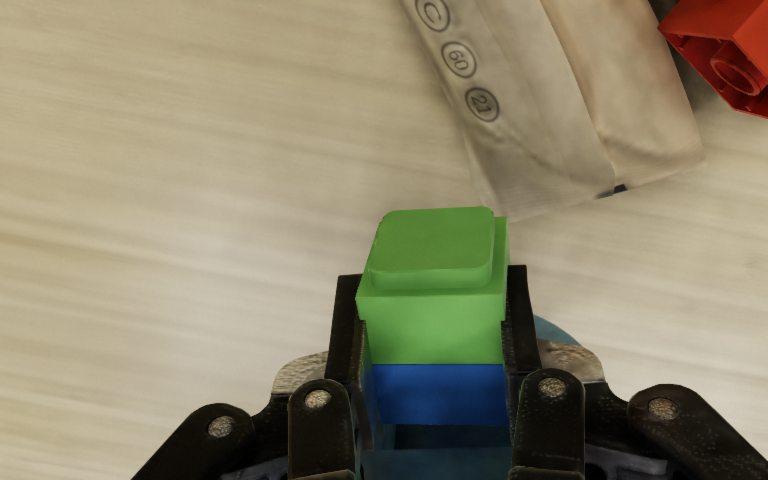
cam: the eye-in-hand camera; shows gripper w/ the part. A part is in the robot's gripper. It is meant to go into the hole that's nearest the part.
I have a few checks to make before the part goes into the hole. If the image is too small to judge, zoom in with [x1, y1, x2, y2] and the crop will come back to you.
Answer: [300, 130, 640, 470]
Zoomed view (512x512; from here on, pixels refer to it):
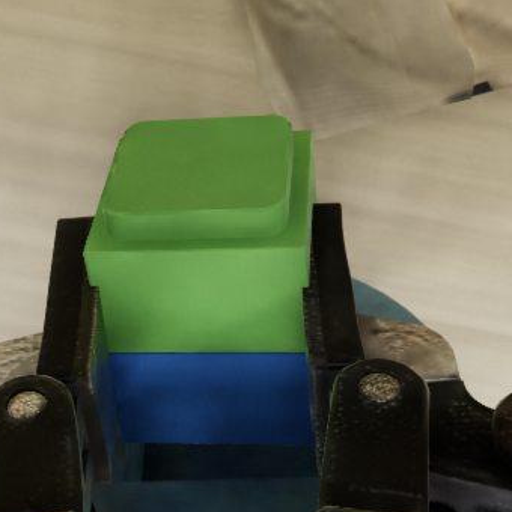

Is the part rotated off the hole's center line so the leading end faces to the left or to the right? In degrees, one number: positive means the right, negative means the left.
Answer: 1

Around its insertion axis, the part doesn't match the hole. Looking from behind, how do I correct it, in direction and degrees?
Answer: Counter-clockwise by 4°

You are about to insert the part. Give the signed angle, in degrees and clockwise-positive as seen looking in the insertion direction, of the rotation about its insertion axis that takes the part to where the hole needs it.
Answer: -4°

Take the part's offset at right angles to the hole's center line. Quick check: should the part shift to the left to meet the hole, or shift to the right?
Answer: It should shift to the left.

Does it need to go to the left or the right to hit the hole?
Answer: left

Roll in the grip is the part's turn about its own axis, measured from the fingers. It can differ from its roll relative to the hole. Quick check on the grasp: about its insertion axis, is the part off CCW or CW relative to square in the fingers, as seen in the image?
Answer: CW

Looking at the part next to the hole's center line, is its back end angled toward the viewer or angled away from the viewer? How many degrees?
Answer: 2° away

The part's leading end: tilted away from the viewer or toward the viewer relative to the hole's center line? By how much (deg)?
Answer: 2° toward

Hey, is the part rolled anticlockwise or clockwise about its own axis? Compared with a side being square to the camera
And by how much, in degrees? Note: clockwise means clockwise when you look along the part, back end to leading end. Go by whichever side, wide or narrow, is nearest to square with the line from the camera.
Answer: 10° clockwise

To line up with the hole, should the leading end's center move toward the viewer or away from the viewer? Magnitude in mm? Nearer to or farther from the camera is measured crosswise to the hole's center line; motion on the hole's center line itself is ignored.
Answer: 1.7 mm toward

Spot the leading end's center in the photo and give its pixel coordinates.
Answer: (229, 375)

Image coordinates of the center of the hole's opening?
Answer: (223, 403)

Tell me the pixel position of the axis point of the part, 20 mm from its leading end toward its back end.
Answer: (216, 282)

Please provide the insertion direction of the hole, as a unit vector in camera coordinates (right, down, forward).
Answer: [0.14, 0.82, 0.56]

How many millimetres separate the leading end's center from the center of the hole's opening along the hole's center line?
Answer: 4.9 mm

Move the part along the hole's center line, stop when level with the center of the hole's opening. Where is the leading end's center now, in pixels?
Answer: (231, 395)

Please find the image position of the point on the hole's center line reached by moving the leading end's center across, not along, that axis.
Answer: (220, 383)
